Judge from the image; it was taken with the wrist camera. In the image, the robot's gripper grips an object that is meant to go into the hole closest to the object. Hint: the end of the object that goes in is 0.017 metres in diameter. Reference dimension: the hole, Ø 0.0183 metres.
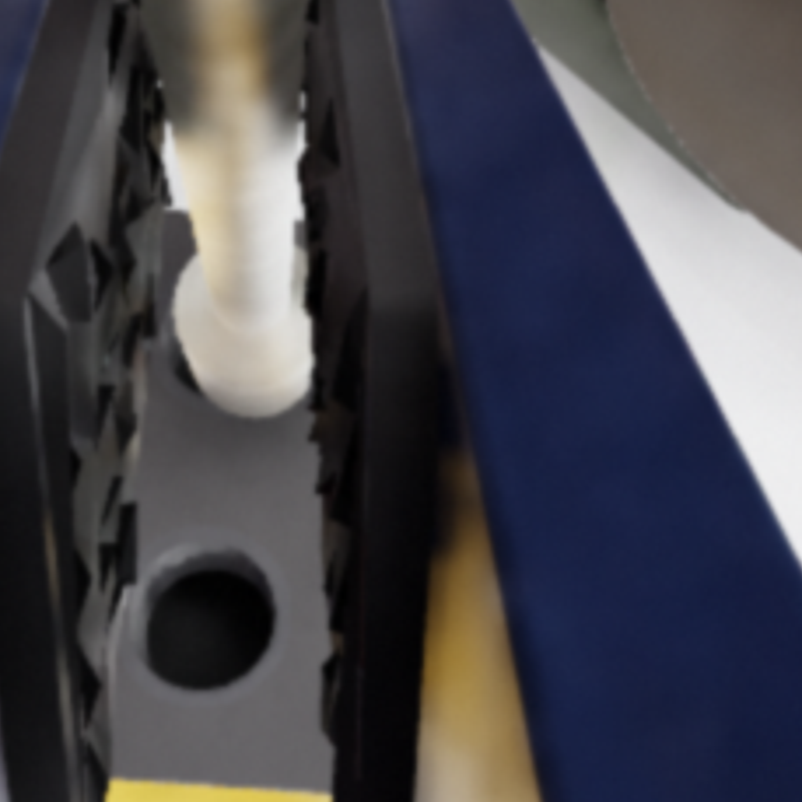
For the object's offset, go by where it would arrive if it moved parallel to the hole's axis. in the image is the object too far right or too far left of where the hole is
too far right
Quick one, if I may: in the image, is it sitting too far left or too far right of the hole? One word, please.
right
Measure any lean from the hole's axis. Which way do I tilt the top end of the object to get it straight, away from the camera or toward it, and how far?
Away from the camera, 7 degrees
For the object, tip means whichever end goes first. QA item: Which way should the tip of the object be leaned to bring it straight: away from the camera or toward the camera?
The tip should be leaned 7° toward the camera.
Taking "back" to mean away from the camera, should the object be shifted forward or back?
back
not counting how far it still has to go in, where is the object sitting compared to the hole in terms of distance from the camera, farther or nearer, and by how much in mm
nearer, 4.6 mm
